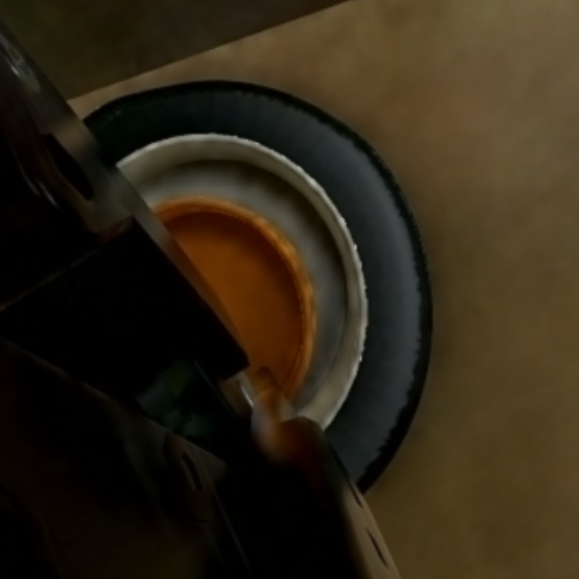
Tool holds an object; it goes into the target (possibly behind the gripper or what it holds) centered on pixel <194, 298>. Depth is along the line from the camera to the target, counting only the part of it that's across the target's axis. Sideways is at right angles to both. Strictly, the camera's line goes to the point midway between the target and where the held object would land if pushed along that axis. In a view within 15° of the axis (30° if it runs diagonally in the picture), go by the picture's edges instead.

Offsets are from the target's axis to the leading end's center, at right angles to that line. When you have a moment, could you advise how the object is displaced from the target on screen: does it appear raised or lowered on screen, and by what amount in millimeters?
Lowered, 4.8 mm
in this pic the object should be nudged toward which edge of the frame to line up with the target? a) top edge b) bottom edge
a
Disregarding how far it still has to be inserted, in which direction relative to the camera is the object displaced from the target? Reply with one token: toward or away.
toward
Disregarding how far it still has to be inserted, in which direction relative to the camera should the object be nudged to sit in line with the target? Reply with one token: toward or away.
away
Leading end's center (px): [208, 311]
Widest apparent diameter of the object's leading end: 225 px
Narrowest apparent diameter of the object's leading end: 204 px
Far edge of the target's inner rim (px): [63, 360]
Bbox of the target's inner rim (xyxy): [55, 141, 356, 470]
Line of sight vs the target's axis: 23°
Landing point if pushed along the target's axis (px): [213, 308]
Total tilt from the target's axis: 1°
